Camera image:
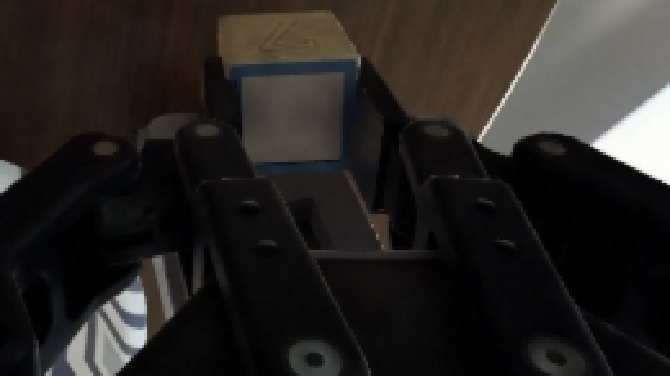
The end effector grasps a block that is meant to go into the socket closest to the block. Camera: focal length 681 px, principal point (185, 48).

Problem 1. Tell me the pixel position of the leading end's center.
(282, 143)

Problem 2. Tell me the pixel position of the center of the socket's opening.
(273, 258)

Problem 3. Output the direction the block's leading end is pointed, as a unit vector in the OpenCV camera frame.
[0.04, 0.92, 0.40]

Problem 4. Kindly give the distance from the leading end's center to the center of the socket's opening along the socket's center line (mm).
22.9 mm

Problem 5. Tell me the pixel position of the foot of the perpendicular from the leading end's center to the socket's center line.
(276, 201)

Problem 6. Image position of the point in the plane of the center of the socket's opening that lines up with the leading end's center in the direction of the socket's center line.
(279, 200)

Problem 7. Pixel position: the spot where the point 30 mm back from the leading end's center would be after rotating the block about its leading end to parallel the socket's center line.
(288, 52)

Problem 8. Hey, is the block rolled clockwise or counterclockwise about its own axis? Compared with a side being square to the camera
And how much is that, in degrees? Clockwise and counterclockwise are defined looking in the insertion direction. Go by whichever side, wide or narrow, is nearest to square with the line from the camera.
counterclockwise, 9.5°

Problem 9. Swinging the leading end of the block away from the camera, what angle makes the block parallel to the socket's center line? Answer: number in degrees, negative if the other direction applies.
+15.5

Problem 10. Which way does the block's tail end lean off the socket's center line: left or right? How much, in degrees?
left, 1.9°

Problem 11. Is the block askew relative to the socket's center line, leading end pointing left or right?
right

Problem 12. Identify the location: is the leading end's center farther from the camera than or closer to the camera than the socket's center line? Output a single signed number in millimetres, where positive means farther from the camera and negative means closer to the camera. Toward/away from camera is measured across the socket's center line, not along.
+18.8

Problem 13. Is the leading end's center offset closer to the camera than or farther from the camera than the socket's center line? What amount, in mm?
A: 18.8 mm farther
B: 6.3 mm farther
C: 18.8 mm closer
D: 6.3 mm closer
A

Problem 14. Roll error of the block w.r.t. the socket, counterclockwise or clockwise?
clockwise

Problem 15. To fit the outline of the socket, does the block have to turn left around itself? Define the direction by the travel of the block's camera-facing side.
no
